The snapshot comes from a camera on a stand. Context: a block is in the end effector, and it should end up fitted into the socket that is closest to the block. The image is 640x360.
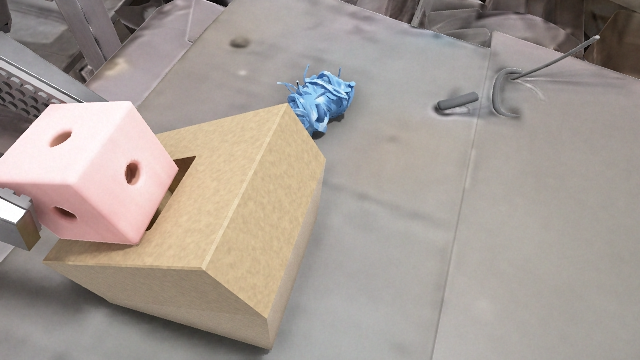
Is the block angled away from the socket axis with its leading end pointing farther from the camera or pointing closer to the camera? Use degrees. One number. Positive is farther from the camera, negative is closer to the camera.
+14.8
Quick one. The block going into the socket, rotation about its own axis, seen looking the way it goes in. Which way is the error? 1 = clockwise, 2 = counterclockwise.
2
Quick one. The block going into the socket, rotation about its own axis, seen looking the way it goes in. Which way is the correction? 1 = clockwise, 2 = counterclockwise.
1
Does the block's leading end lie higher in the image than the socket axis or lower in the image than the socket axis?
Lower
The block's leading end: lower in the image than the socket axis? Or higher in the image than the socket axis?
Lower
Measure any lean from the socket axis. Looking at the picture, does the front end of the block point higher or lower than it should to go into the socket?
lower
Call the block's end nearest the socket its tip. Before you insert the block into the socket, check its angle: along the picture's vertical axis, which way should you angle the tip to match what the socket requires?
Up
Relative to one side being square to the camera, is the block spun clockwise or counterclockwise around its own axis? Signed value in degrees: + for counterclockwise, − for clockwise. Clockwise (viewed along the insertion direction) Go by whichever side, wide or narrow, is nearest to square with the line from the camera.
+31.3
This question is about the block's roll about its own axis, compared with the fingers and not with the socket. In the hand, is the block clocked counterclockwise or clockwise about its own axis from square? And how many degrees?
6.6° counterclockwise
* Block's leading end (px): (122, 203)
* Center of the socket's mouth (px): (145, 193)
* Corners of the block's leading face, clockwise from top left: (109, 167), (181, 168), (139, 246), (59, 239)
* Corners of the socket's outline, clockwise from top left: (142, 165), (197, 155), (149, 231), (93, 233)
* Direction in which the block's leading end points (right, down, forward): [0.21, 0.64, 0.74]
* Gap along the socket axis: 4 mm
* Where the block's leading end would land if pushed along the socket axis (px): (132, 210)
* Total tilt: 16.1°
